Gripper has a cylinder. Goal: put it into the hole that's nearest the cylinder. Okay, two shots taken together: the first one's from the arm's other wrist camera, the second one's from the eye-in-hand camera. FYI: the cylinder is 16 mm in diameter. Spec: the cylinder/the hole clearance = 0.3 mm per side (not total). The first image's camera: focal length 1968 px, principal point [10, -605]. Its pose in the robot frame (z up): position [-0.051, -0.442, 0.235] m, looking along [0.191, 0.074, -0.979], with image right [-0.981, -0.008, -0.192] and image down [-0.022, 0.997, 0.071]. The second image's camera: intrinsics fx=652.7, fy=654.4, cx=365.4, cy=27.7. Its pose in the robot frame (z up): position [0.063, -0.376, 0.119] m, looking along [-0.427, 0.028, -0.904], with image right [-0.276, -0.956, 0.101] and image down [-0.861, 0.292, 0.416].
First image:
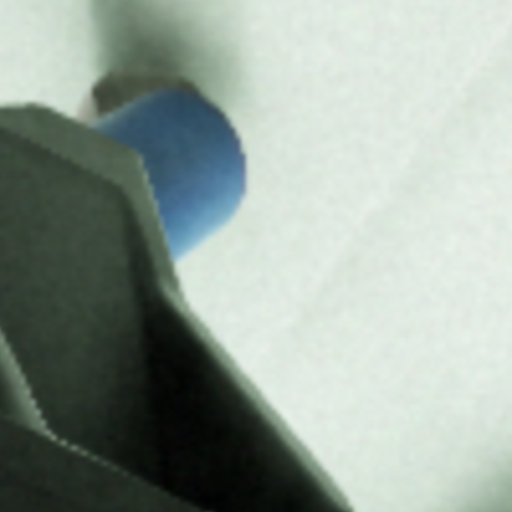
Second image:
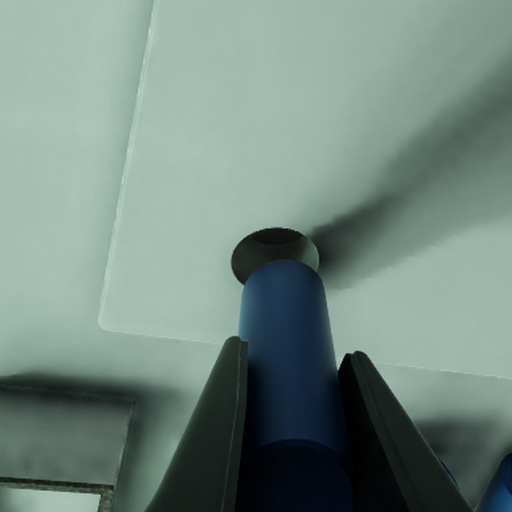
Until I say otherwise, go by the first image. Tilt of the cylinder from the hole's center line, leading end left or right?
Right

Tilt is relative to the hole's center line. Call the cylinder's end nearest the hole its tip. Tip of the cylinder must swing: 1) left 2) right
1

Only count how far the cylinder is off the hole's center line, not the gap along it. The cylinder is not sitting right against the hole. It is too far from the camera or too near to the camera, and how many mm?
Too near to the camera, by 1.2 mm.

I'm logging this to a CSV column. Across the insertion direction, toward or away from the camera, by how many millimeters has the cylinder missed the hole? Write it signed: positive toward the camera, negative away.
1.2

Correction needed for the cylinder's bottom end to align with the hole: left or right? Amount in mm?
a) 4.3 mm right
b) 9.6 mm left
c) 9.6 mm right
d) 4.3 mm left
d

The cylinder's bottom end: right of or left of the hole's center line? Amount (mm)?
Right, 4.3 mm

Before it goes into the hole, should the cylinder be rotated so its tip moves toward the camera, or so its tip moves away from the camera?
It should be rotated so its tip moves toward the camera.

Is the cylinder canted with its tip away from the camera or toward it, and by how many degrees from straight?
Tip away from the camera, 4°

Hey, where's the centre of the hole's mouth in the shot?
[146, 138]

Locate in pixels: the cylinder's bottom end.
[181, 161]

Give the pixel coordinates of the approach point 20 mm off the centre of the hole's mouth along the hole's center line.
[122, 224]

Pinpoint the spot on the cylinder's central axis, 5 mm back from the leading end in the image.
[162, 173]

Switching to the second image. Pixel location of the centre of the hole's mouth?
[275, 262]

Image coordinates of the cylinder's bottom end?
[283, 298]

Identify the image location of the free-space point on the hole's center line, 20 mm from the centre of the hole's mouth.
[272, 350]

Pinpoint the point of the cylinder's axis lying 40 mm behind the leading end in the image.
[287, 448]

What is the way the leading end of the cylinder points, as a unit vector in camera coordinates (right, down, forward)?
[-0.14, -0.08, 0.99]

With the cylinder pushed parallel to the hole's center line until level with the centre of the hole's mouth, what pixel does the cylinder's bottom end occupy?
[283, 277]

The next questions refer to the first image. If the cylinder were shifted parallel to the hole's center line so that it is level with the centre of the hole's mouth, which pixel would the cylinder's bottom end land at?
[186, 140]

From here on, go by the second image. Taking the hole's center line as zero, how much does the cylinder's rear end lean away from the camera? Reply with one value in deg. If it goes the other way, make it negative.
-20
